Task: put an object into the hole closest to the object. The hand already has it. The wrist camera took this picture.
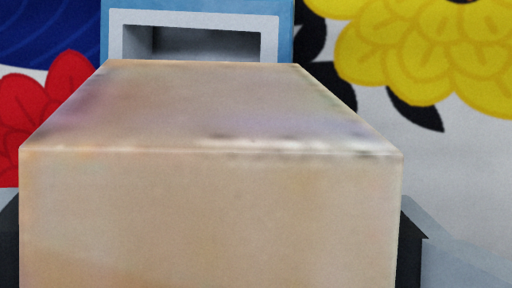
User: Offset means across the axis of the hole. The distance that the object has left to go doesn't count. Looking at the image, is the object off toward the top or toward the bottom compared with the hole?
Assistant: It's off toward the bottom of the image.
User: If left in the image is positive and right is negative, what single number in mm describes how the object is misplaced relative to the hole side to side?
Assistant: -15.6 mm
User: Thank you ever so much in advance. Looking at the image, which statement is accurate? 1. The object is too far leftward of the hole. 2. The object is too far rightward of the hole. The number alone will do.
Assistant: 2
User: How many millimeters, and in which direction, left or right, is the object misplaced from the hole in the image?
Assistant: 15.6 mm, right
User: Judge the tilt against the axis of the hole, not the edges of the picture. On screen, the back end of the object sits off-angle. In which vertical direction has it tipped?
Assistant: Down
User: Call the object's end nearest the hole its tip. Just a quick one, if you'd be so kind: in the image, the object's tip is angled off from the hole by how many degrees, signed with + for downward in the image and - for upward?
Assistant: -2°
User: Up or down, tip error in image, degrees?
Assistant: Up 2°
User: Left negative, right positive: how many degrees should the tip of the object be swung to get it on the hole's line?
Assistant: 16°
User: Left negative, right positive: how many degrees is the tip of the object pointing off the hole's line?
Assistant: -16°
